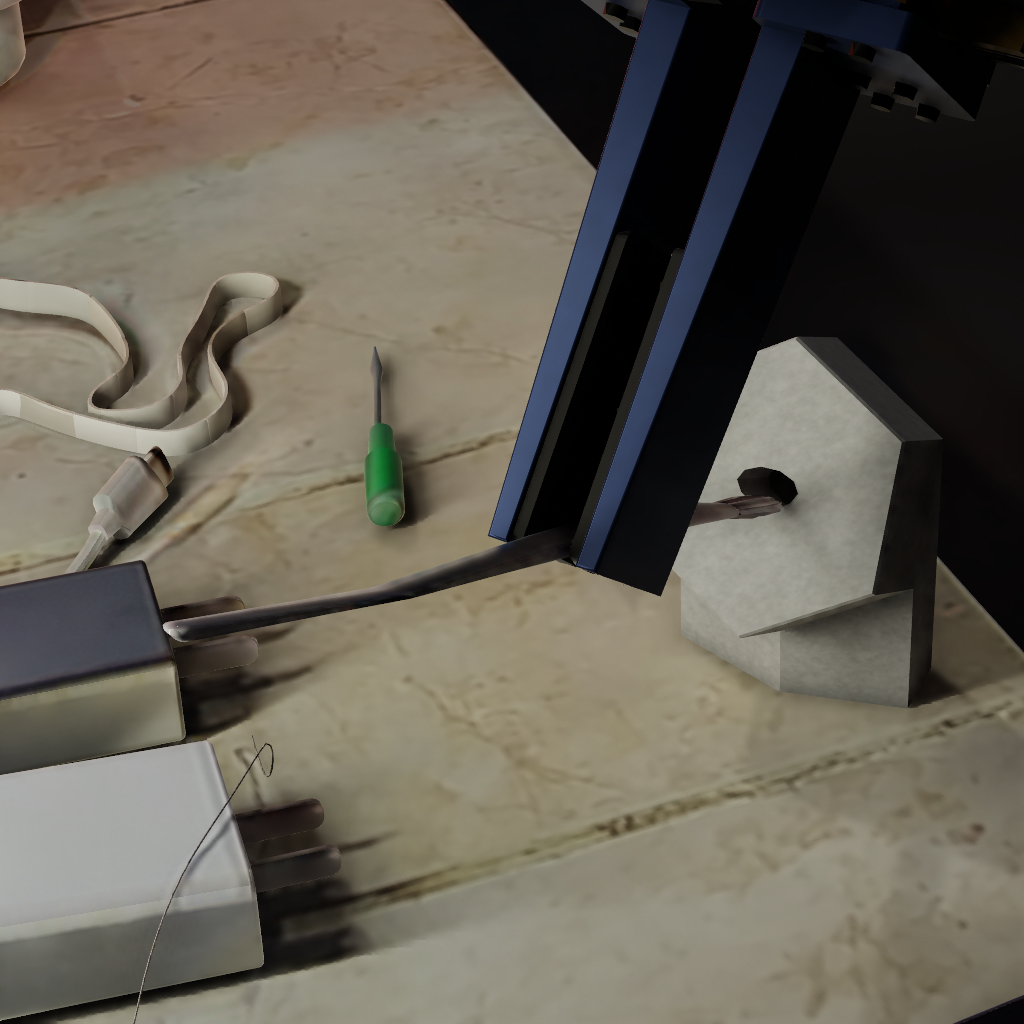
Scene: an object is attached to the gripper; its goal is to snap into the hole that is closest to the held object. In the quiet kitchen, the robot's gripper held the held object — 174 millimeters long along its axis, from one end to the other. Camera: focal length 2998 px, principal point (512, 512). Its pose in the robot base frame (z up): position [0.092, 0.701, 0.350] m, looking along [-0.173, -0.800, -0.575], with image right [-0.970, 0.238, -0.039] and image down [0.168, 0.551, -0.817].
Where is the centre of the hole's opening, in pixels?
(766, 488)
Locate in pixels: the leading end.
(769, 502)
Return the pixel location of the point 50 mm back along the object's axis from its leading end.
(635, 532)
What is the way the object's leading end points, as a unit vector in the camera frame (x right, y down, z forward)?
[0.51, -0.10, 0.86]
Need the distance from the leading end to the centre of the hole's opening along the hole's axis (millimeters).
1.0 mm
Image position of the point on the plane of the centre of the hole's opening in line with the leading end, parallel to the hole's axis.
(772, 502)
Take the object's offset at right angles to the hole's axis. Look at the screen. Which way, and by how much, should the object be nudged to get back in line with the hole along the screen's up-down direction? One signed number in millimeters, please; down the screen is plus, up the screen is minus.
-2.5 mm
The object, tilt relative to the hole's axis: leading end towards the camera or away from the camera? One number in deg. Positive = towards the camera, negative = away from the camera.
1.3
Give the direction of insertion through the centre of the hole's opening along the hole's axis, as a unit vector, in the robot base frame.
[-0.64, -0.60, -0.49]
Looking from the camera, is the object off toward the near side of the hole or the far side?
Near side
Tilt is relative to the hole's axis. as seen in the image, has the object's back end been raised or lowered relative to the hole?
it's been lowered.
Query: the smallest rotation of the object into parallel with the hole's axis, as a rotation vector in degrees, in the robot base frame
[2, -3, 0]
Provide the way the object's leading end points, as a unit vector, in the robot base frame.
[-0.66, -0.62, -0.43]
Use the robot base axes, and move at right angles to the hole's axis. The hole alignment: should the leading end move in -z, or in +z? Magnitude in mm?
+z, 1.8 mm
